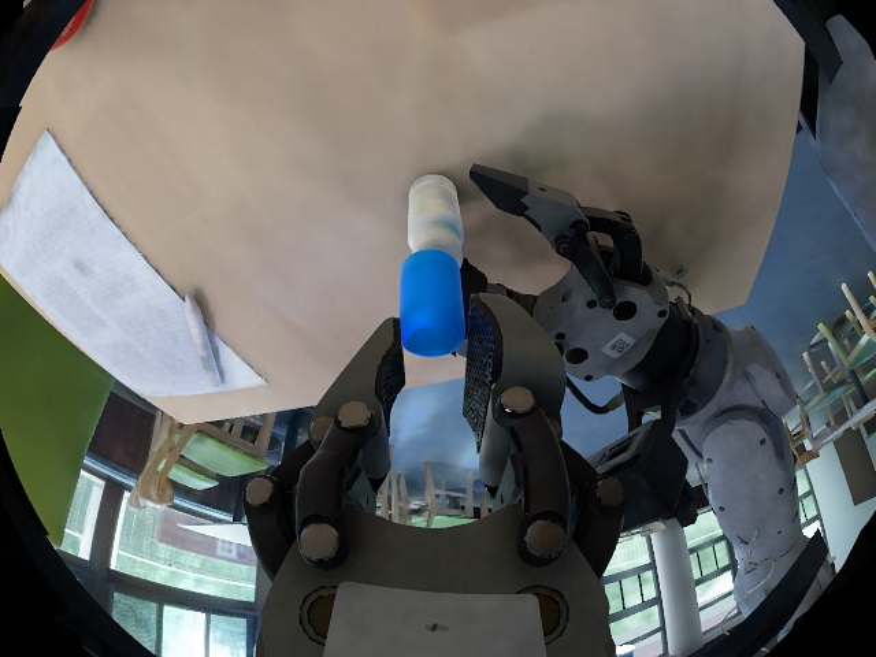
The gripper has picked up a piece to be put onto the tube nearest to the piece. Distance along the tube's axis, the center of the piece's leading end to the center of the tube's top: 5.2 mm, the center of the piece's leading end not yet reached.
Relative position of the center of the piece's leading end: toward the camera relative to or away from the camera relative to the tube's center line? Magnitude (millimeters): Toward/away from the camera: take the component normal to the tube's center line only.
0.4 mm away
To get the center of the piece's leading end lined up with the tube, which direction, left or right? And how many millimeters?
3.4 mm right
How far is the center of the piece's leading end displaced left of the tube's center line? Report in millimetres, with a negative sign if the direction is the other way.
3.4
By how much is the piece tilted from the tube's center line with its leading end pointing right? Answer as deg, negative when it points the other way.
1
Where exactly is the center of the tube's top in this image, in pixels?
(437, 262)
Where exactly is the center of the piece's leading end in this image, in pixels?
(430, 271)
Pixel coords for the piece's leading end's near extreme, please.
(428, 248)
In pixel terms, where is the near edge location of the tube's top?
(436, 241)
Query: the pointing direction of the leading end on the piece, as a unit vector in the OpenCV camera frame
[-0.04, -0.80, 0.60]
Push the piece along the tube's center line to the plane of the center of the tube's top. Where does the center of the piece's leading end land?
(429, 263)
